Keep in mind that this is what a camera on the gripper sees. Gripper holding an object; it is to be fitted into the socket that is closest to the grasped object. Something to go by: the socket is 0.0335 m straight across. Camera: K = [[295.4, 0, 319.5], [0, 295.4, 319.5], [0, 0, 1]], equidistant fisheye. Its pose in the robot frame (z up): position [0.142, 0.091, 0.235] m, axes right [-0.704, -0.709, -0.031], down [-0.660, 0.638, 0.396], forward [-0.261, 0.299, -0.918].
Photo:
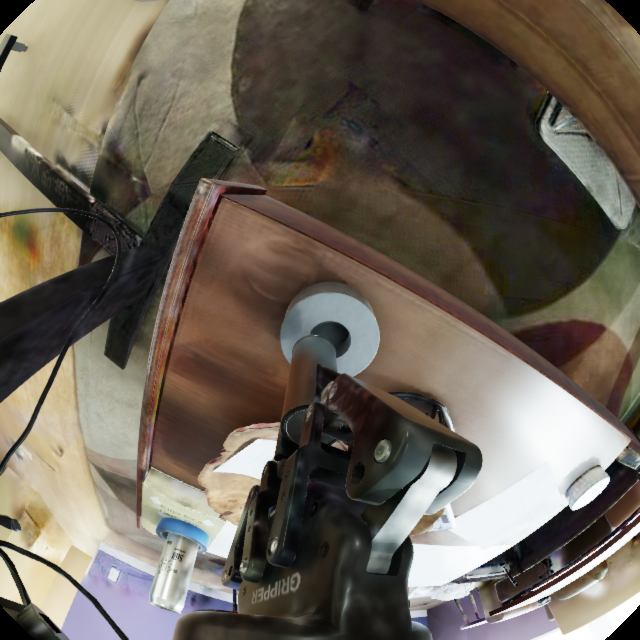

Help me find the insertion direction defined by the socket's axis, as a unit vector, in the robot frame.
[0.00, 0.00, -1.00]
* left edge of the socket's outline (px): (308, 339)
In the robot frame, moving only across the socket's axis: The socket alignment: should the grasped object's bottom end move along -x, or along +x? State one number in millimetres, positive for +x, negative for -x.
-6.0
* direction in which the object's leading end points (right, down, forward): [0.00, -0.38, 0.93]
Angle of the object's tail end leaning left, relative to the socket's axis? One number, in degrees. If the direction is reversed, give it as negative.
-2
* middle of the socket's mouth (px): (329, 340)
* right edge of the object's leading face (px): (336, 355)
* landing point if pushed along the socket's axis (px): (315, 343)
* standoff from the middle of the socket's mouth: 16.6 mm
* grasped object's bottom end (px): (314, 354)
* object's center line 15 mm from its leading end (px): (313, 364)
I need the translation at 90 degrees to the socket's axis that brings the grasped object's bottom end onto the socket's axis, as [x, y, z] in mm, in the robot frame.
[-6.0, -10.1, 0.0]
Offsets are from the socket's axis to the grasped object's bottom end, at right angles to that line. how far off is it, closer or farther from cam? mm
farther, 3.3 mm
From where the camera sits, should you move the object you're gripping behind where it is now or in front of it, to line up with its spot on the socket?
In front
